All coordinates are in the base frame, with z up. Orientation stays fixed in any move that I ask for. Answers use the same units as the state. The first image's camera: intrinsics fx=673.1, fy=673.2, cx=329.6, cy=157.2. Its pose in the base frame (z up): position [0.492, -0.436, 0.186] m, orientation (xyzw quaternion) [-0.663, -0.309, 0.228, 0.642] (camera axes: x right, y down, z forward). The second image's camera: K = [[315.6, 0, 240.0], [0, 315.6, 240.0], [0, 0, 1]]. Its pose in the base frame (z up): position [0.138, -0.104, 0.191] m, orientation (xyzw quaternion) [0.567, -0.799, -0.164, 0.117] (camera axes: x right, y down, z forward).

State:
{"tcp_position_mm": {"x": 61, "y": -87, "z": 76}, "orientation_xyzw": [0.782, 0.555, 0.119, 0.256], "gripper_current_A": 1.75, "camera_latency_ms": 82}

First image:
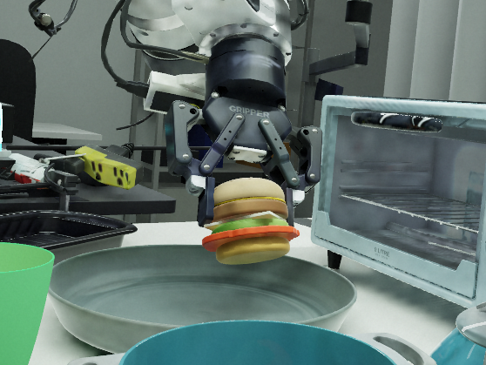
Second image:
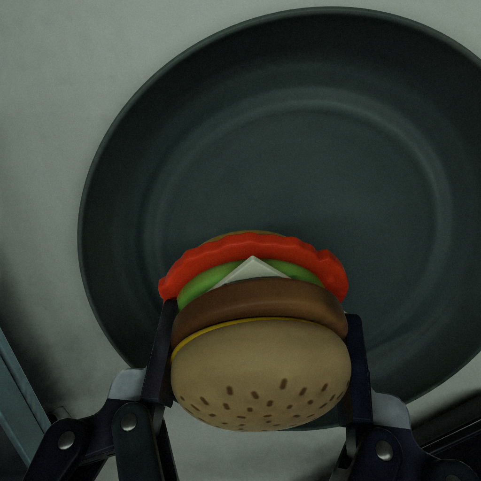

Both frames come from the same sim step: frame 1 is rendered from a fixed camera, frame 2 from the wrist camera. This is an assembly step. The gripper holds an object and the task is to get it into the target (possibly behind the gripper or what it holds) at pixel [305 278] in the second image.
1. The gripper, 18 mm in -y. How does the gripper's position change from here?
{"x": 0, "y": -18, "z": 0}
